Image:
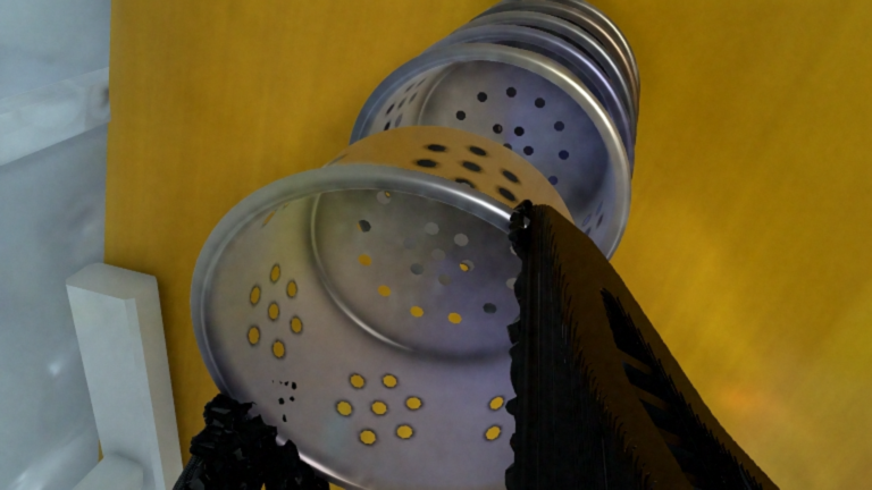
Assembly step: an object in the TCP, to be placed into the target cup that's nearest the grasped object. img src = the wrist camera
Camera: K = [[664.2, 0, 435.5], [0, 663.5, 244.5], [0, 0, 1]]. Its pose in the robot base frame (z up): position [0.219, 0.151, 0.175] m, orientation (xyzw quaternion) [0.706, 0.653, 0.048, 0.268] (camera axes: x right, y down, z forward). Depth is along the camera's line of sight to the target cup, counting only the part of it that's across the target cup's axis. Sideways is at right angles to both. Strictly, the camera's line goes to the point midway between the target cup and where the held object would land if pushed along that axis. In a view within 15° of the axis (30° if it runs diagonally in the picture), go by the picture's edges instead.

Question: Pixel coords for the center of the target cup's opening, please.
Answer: (479, 193)

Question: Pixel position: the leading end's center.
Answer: (439, 253)

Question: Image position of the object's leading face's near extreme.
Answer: (506, 143)

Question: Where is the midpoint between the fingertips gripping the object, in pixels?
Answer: (390, 313)

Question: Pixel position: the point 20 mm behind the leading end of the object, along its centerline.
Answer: (416, 310)

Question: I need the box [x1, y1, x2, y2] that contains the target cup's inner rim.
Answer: [356, 59, 616, 306]

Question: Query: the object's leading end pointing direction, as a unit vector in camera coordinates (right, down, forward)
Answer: [0.22, -0.53, 0.82]

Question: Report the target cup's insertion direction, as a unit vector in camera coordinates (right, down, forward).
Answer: [0.28, -0.44, 0.85]

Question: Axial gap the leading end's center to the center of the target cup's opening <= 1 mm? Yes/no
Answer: no

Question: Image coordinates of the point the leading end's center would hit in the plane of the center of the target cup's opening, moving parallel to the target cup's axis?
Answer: (475, 193)

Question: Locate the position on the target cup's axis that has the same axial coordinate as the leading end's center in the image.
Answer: (443, 253)

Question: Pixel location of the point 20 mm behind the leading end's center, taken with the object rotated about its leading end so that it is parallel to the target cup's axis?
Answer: (409, 301)

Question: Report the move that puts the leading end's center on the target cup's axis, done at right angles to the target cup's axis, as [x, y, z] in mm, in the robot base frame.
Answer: [0.0, 1.0, 0.0]

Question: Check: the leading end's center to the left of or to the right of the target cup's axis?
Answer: left

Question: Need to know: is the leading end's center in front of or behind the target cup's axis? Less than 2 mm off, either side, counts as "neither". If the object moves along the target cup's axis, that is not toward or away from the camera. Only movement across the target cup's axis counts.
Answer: neither

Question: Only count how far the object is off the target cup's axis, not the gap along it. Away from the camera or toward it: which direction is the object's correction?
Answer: Toward the camera.

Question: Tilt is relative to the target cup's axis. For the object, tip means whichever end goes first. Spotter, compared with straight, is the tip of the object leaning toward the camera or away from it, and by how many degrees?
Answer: Toward the camera, 3°

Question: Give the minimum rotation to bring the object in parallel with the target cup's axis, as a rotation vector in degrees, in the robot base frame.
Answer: [3, -6, 0]

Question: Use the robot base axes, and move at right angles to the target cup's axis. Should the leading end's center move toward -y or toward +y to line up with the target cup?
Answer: +y

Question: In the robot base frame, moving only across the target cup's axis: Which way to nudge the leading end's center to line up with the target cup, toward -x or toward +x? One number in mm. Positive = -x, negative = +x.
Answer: 0.0

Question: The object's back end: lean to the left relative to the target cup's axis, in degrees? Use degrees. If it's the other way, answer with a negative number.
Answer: -6

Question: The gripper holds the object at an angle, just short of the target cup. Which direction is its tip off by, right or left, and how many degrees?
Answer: Left, 6 degrees
